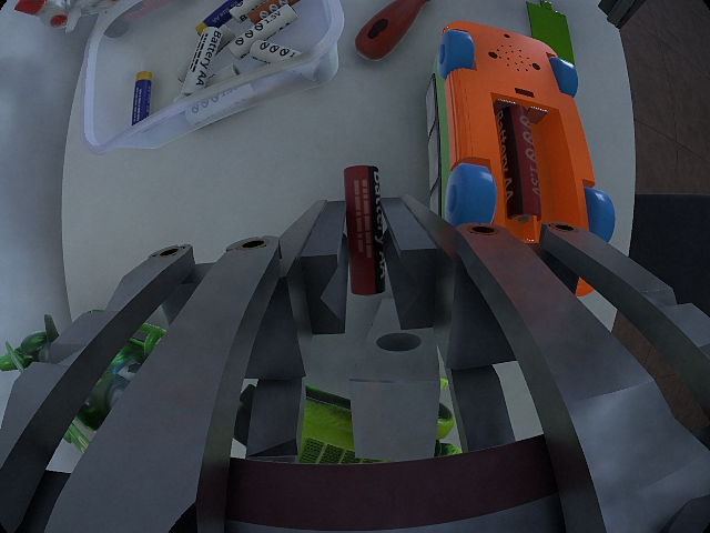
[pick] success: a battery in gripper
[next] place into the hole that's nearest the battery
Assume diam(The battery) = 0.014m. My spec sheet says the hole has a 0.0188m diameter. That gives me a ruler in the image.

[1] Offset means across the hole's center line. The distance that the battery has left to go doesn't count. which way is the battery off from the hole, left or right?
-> left
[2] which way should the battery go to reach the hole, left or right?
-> right
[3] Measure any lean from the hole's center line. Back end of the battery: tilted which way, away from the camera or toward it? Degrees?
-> Away from the camera, 4.1°
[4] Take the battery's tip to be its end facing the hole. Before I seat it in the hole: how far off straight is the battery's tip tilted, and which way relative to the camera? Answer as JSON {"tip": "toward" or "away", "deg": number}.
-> {"tip": "toward", "deg": 4.1}
